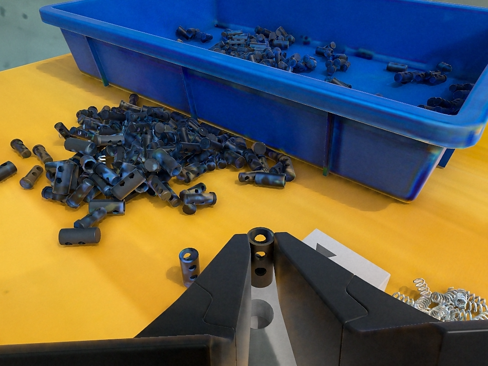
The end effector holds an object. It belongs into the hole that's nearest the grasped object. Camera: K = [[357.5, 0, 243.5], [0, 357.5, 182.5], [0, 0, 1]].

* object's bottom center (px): (259, 278)
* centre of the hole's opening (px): (257, 313)
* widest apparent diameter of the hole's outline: 33 px
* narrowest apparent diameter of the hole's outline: 30 px
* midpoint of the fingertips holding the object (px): (257, 249)
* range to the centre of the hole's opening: 13.0 cm
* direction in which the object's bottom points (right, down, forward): [0.01, 0.84, 0.54]
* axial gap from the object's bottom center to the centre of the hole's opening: 15 mm
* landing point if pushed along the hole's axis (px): (259, 305)
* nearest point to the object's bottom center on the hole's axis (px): (257, 286)
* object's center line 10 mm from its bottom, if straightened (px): (260, 258)
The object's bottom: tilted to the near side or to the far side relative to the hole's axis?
near side
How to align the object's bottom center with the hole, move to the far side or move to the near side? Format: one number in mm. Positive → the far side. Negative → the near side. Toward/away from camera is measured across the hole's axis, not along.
-3
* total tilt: 6°
